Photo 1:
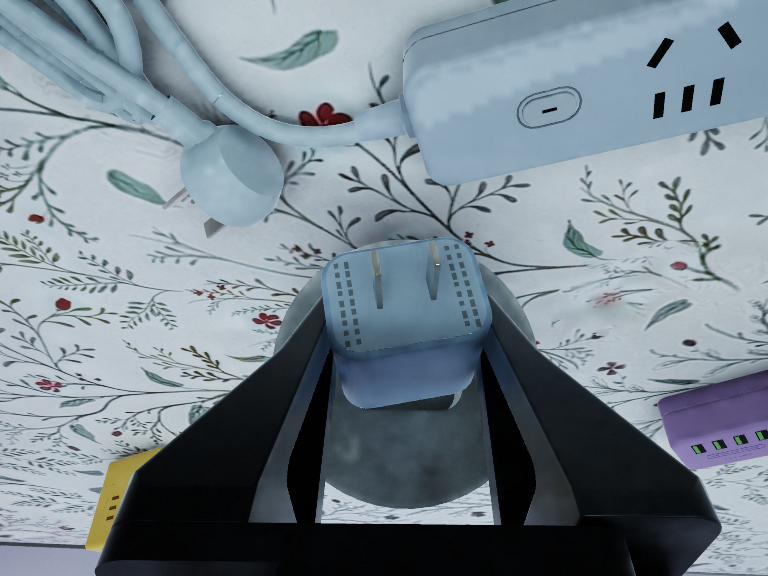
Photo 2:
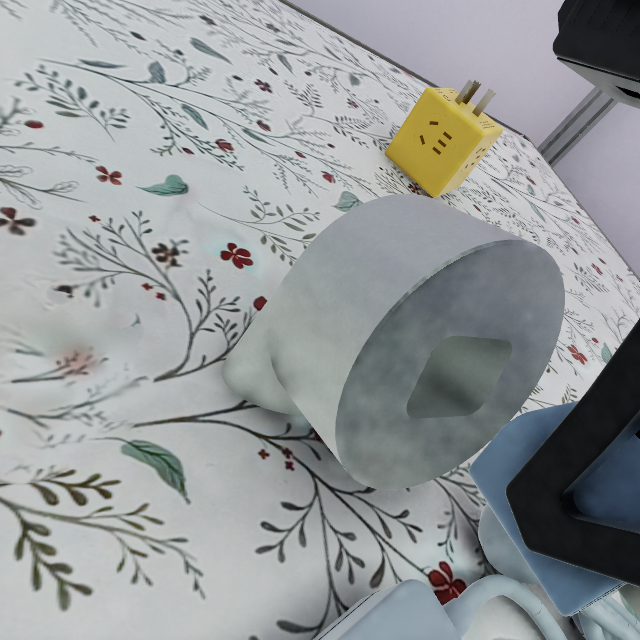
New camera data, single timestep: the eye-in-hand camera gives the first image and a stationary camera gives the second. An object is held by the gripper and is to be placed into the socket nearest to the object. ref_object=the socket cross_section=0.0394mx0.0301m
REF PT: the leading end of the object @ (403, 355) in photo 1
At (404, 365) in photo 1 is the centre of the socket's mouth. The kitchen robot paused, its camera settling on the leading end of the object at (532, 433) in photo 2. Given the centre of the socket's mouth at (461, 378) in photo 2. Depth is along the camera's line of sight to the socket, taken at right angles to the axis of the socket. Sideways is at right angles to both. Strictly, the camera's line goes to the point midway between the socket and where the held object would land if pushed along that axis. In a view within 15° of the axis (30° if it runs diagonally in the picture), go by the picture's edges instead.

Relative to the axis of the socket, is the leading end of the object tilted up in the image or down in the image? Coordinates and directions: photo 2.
up
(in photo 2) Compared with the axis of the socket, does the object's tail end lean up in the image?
no
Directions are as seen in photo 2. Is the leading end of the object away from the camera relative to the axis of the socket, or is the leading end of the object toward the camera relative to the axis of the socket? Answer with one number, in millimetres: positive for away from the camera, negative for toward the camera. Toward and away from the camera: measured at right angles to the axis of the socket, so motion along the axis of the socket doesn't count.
0.2
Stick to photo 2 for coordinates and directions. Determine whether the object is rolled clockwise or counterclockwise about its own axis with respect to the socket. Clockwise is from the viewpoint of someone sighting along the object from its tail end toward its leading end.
counterclockwise
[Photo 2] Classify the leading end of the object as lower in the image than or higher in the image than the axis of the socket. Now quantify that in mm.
0.3 mm higher
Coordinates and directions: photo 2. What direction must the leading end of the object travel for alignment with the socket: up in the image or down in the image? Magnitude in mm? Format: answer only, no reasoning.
0.3 mm down
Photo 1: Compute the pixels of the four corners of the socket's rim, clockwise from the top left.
(349, 322), (460, 323), (462, 411), (346, 409)
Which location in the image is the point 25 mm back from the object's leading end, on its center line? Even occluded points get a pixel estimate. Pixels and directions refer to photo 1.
(404, 318)
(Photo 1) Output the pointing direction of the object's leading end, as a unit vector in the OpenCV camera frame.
[0.02, 0.49, 0.87]
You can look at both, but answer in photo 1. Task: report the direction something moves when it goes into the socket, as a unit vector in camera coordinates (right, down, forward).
[0.04, 0.25, 0.97]
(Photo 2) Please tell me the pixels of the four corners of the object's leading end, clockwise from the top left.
(511, 411), (607, 391), (548, 451), (457, 476)
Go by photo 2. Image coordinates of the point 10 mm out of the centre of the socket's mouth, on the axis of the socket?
(484, 397)
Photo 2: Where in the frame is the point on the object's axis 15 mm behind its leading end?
(570, 481)
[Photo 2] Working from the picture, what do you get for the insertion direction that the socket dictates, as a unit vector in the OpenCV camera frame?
[-0.49, -0.47, 0.73]
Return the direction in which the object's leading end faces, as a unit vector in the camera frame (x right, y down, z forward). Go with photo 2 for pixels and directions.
[-0.38, -0.68, 0.63]
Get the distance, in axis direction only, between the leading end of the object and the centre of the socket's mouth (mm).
27.7
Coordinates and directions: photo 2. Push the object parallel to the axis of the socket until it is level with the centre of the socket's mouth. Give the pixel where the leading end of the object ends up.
(462, 378)
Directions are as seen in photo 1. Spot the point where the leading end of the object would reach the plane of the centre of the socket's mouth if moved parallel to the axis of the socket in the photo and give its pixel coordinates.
(403, 366)
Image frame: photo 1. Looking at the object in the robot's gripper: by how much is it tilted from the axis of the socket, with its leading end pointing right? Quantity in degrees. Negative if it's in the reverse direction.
-1
